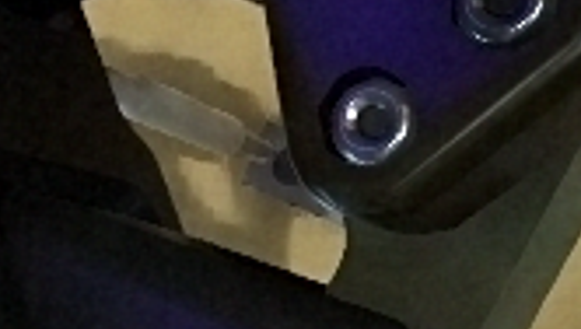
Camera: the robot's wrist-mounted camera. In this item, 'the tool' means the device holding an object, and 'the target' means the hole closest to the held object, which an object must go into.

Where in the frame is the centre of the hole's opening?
(290, 166)
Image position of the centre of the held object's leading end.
(274, 156)
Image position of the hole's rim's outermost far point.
(273, 159)
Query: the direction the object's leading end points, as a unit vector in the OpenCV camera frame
[0.61, 0.28, 0.74]
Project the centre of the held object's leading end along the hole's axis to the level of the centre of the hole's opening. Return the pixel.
(299, 167)
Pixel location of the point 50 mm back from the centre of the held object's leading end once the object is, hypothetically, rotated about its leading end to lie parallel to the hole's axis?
(183, 116)
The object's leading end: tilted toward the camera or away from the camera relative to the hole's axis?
toward
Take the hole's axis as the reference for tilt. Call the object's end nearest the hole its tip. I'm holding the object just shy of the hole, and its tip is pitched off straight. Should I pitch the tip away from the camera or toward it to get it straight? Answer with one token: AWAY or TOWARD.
AWAY
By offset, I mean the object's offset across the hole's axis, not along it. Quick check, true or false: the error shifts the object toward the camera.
True
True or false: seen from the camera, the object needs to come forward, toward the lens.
False
